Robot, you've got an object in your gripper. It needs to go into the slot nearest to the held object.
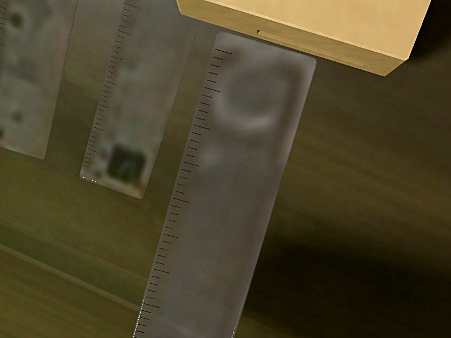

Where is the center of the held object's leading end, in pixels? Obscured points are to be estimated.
(268, 44)
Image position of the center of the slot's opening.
(310, 47)
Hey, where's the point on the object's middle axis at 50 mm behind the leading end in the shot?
(214, 228)
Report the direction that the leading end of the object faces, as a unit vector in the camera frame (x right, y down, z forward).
[0.26, -0.95, -0.15]
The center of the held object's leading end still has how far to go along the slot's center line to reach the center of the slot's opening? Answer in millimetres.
4.8 mm
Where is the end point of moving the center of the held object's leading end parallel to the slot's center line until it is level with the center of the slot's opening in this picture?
(274, 25)
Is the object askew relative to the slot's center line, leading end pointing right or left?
left
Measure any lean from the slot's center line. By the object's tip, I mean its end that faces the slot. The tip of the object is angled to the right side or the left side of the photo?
It is angled to the left side.
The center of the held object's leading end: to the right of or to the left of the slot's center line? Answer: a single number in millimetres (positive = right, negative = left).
-10.8
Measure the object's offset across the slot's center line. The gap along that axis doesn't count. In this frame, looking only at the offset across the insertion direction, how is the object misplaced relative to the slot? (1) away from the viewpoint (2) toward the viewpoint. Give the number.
2
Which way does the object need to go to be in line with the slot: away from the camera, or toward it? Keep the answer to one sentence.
It needs to go away from the camera.
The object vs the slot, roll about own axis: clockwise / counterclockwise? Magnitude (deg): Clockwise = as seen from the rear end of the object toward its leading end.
clockwise, 11°
